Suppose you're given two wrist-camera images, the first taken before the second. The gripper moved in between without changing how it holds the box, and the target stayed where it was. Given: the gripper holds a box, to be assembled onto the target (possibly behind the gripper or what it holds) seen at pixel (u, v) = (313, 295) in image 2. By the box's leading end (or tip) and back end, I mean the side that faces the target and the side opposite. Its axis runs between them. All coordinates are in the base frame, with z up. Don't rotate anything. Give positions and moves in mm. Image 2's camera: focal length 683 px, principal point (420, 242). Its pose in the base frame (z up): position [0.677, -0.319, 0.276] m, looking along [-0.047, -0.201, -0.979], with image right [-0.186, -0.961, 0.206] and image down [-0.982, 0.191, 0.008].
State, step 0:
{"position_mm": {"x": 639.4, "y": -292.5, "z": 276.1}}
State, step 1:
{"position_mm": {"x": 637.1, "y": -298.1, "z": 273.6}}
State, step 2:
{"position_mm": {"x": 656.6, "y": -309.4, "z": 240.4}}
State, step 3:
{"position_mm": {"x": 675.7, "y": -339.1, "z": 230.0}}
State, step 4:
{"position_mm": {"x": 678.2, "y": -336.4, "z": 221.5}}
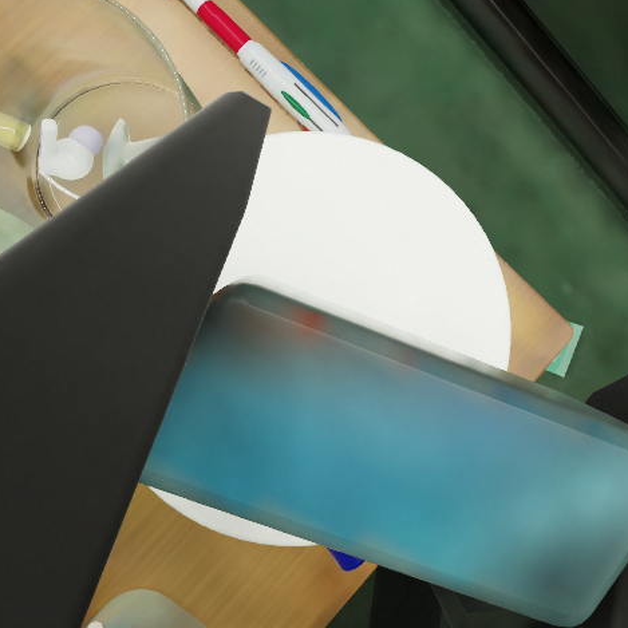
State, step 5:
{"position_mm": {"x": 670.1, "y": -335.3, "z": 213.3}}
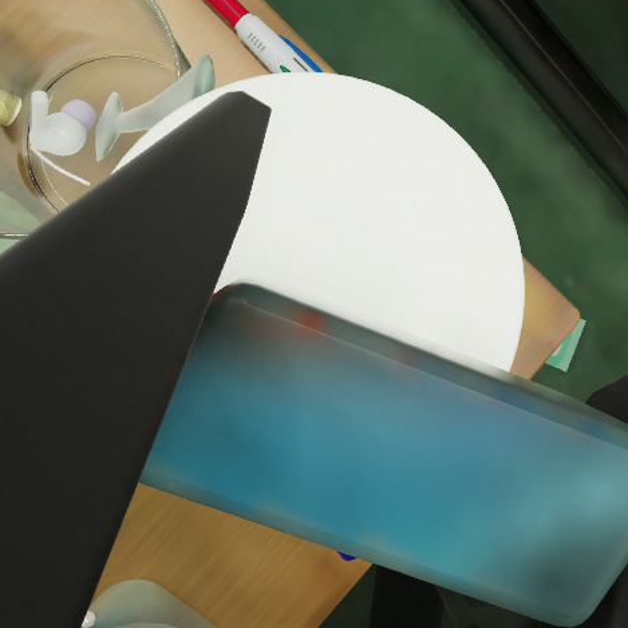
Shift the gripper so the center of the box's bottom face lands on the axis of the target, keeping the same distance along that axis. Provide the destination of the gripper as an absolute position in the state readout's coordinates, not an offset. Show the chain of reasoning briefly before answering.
Now at {"x": 670.1, "y": -335.3, "z": 213.3}
Move by {"x": 9.1, "y": 2.7, "z": 0.0}
x: 670.1 + 9.1 = 679.2
y: -335.3 + 2.7 = -332.6
z: 213.3 + 0.0 = 213.3
Answer: {"x": 679.2, "y": -332.6, "z": 213.3}

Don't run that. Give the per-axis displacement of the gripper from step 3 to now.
{"x": -5.6, "y": 3.8, "z": -16.7}
